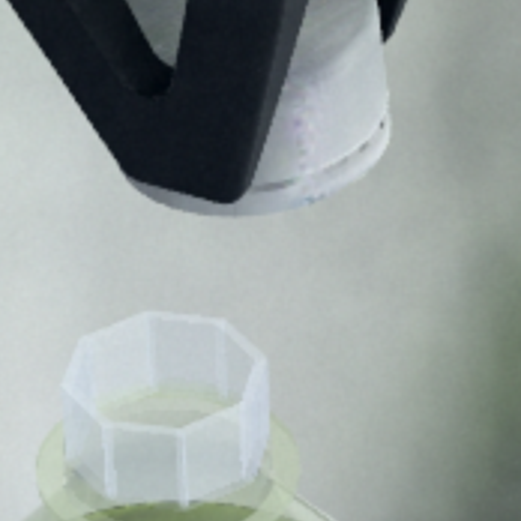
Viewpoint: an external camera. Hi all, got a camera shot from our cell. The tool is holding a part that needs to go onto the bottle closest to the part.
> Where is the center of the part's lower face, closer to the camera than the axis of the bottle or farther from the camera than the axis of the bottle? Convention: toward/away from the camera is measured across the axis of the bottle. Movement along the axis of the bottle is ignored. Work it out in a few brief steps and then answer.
Bottom at [252, 136], bottle at [163, 372]
Gap along the axis ≈ 33.7 mm
Pushed straight on, it lands at [260, 374]
Its miss has a component of 6.1 px closer to the camera
Scale that way ≈ 5.2 px/mm
Offset = 6.1 / 5.2 = 1.2 mm
=> closer
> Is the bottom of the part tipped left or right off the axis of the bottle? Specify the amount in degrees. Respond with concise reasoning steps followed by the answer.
Bottom at [252, 136]
10 mm back along its center line: [243, 61]
If it were straight, that would be at [250, 61]
The difference has a component of 6.6 px left
At about 9.08 px/mm, that's 6.6 / 9.08 = 0.7 mm
Its rear end leans asin(0.7 / 10) = 4° that way, so its bottom points right
=> 4 degrees right
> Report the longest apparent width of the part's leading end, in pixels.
276
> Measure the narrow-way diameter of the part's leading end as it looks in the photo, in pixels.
153
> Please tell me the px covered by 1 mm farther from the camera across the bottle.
5.2
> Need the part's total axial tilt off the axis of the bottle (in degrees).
4
